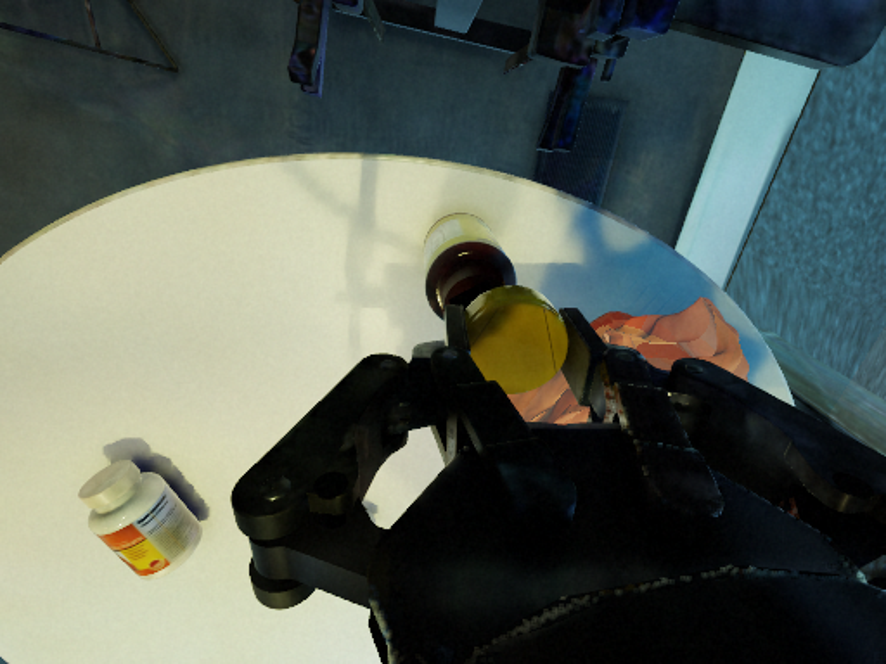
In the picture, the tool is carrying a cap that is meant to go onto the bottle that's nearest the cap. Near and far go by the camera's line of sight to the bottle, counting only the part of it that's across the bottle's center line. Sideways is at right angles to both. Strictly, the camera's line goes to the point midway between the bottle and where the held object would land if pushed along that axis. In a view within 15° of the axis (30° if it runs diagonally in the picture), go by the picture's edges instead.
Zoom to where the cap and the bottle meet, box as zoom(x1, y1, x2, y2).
zoom(380, 200, 590, 410)
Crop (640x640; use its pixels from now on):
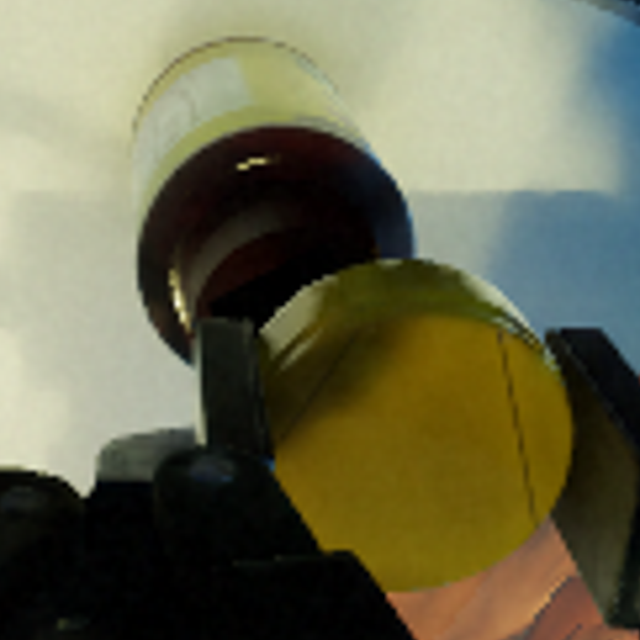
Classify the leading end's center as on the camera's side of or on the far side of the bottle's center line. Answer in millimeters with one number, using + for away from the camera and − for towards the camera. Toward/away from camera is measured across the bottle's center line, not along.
-2.2
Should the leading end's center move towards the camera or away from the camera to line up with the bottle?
away
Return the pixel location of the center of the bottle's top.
(296, 327)
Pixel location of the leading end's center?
(389, 401)
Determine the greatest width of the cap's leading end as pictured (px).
308 px
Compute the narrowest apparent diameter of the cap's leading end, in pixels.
264 px
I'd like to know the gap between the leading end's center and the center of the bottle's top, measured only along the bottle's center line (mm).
36.4 mm
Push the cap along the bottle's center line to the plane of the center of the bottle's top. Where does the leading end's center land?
(345, 295)
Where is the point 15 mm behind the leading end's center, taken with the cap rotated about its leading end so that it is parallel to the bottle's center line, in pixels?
(412, 457)
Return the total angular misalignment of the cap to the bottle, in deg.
1.1 degrees
